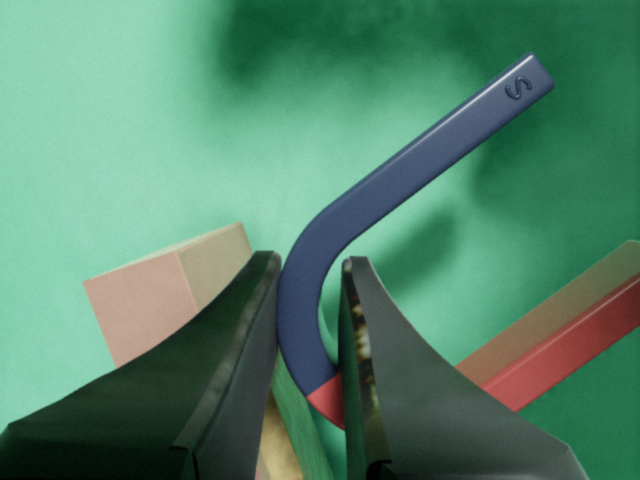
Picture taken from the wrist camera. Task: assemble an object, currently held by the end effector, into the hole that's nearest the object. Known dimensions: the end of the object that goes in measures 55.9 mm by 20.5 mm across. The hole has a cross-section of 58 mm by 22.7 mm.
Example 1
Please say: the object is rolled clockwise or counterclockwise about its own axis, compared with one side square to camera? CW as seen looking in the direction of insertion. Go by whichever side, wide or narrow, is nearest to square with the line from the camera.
Counterclockwise
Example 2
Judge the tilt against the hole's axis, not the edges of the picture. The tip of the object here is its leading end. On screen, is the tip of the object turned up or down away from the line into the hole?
down
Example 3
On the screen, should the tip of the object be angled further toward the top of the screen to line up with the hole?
Yes
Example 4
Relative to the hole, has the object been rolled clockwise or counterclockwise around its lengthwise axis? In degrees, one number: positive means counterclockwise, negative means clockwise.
-2
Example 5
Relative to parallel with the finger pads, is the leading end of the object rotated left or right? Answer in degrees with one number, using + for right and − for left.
-52
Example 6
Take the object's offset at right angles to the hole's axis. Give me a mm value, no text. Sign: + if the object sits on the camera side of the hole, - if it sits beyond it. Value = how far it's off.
22.2
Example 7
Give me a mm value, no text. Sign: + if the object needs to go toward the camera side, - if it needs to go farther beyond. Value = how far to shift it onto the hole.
-22.2
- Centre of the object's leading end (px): (306, 381)
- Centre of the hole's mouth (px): (262, 405)
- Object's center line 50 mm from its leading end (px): (484, 250)
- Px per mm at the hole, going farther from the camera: 1.2
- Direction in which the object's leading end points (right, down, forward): [-0.79, 0.60, 0.07]
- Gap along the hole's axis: 19.1 mm
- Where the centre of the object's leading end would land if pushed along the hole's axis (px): (229, 403)
